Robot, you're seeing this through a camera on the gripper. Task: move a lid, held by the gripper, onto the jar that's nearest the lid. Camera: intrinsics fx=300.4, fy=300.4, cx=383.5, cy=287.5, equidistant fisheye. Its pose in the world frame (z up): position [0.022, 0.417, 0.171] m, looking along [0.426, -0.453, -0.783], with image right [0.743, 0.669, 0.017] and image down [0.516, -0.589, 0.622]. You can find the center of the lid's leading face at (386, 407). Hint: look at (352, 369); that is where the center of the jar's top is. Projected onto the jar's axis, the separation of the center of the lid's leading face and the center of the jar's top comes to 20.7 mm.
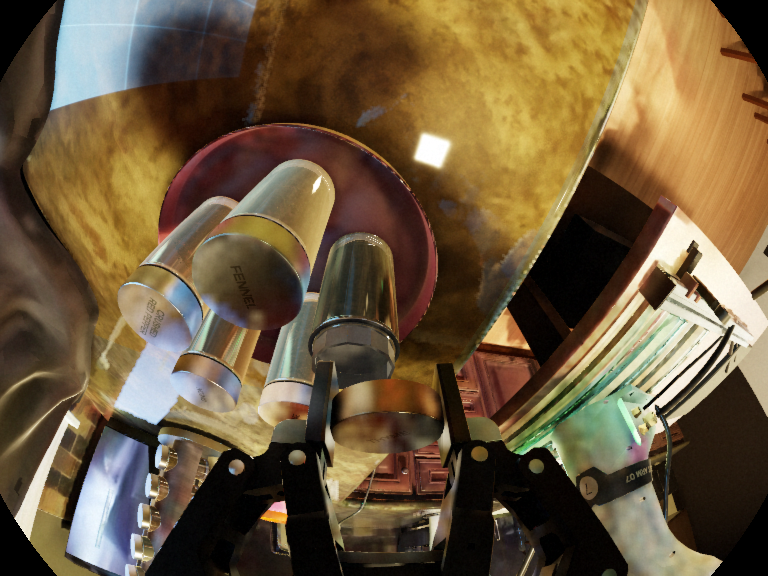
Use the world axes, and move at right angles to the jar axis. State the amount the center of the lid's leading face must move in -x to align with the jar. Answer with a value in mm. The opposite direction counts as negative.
9.3
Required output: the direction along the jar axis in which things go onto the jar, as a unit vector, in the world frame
[0.00, 0.00, -1.00]
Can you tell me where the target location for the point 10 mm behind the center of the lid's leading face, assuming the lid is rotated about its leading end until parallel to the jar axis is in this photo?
(387, 429)
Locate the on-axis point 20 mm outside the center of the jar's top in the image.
(350, 408)
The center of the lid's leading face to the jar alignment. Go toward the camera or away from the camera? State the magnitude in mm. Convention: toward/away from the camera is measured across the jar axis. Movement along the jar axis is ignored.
Away, 3.1 mm
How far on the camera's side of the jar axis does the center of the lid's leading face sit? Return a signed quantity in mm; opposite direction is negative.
3.1
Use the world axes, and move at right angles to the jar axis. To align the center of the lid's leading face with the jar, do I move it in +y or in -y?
-y
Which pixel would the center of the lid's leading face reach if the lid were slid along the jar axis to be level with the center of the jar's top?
(385, 366)
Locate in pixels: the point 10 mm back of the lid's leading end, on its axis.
(387, 430)
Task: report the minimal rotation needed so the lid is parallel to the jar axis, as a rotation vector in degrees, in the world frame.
[-1, -2, 0]
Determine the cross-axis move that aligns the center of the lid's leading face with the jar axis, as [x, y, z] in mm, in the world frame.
[-9.3, -11.6, 0.0]
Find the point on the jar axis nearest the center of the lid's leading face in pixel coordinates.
(349, 410)
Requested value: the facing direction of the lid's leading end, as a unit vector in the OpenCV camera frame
[-0.03, -0.65, 0.76]
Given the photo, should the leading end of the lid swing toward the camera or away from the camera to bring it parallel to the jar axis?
Away
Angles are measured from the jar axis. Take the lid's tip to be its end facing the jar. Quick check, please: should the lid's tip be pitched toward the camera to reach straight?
No
